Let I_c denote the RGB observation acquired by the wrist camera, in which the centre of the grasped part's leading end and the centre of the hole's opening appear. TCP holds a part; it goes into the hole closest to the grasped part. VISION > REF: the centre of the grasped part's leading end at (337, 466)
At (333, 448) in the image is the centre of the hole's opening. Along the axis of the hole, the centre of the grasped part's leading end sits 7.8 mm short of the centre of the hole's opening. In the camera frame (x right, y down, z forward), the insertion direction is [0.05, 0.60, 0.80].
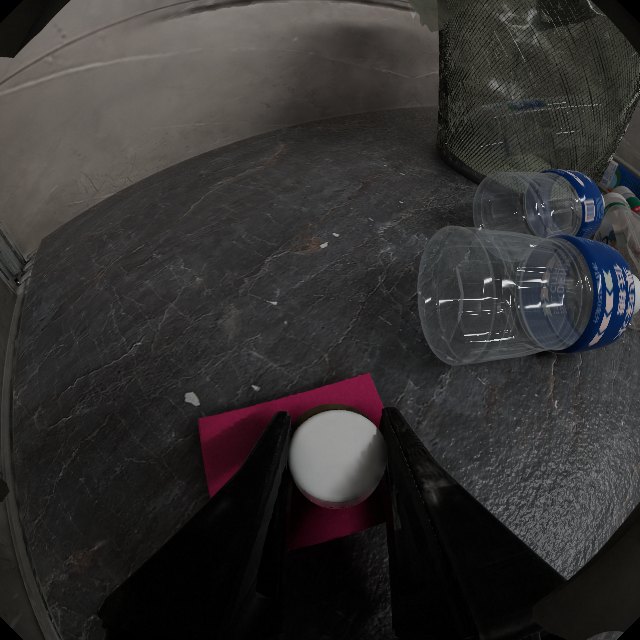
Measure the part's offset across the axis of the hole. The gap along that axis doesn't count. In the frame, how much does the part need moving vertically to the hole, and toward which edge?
8.1 mm, toward the top edge
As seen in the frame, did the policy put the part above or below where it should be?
Below
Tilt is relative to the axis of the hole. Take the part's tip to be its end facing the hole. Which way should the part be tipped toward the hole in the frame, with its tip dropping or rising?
rising
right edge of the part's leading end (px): (381, 464)
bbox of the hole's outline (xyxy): [290, 409, 375, 490]
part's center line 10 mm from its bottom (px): (337, 458)
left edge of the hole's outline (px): (290, 448)
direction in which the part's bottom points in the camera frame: [0.04, 0.67, 0.74]
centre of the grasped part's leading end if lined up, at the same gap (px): (332, 443)
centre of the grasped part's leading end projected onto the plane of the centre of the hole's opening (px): (337, 469)
